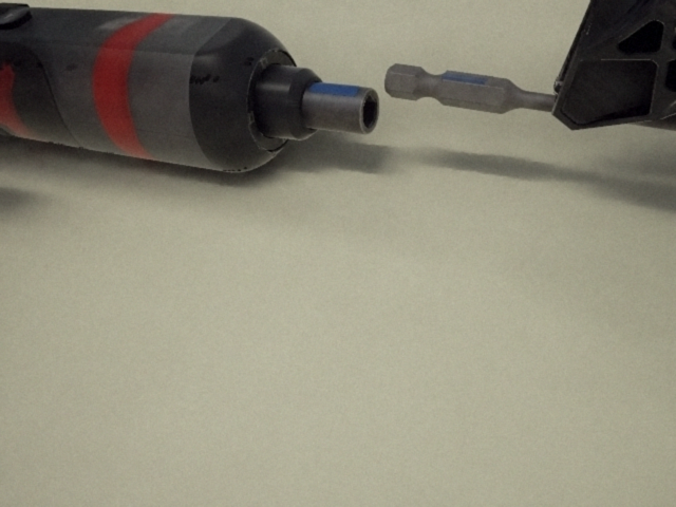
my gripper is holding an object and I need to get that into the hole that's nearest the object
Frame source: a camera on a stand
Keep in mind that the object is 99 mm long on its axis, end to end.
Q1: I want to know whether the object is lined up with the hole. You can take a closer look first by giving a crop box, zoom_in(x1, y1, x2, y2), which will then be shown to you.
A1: zoom_in(300, 0, 530, 230)
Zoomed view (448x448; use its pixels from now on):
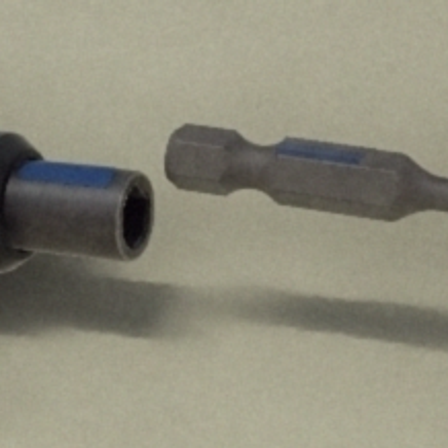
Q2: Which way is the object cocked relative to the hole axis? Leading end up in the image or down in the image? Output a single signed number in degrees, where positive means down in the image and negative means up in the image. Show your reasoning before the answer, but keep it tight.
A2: Leading end at [172, 154]
20 mm back along its center line: [349, 180]
If it were straight, that would be at [348, 170]
The difference has a component of 9.6 px down in the image
At about 9.8 px/mm, that's 9.6 / 9.8 = 1.0 mm
Its tail end leans asin(1.0 / 20) = 3° that way, so its leading end points up in the image
So: -3
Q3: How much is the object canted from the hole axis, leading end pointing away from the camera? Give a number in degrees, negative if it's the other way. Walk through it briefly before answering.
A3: If it were straight, the object would be seen about 66° from end-on
It's seen about 70° from end-on
Its tail end leans 70 - 66 = 4° away from the camera, so its leading end points towards the camera
So: -4
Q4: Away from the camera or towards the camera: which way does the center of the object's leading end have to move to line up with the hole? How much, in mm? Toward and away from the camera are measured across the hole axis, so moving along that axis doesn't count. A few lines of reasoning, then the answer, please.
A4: Leading end at [172, 154], hole at [136, 217]
Gap along the axis ≈ 4.6 mm
Pushed straight in, it lands at [134, 151]
Its miss has a component of 8.8 px towards the camera
Scale that way ≈ 3.75 px/mm
Offset = 8.8 / 3.75 = 2.3 mm
So: 2.3 mm away
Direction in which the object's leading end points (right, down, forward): [-0.91, -0.22, 0.36]
